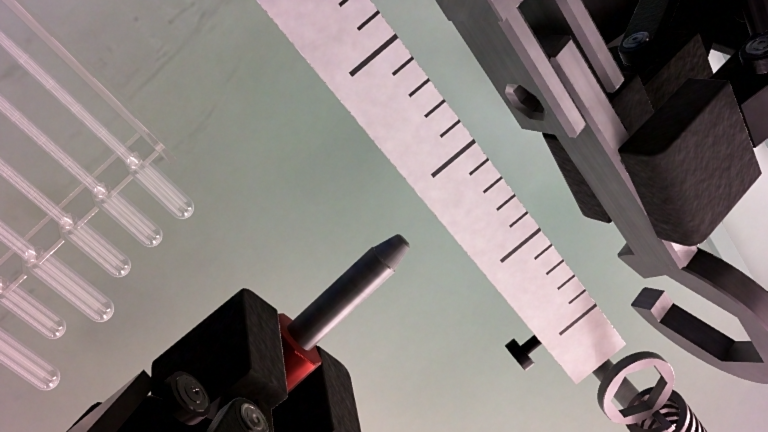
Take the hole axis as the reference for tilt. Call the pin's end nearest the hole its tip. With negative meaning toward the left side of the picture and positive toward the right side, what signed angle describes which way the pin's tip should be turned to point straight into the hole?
-6°
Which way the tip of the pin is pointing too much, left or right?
It points too much to the right.
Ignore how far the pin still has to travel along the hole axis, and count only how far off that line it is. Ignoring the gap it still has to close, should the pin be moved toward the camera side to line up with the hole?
Yes
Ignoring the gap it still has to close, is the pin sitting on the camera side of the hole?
No
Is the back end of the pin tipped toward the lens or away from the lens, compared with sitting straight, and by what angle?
Away from the lens, 21°
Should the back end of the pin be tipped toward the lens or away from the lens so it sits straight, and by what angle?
Toward the lens, 21°
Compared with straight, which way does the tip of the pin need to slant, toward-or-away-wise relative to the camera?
Away from the camera
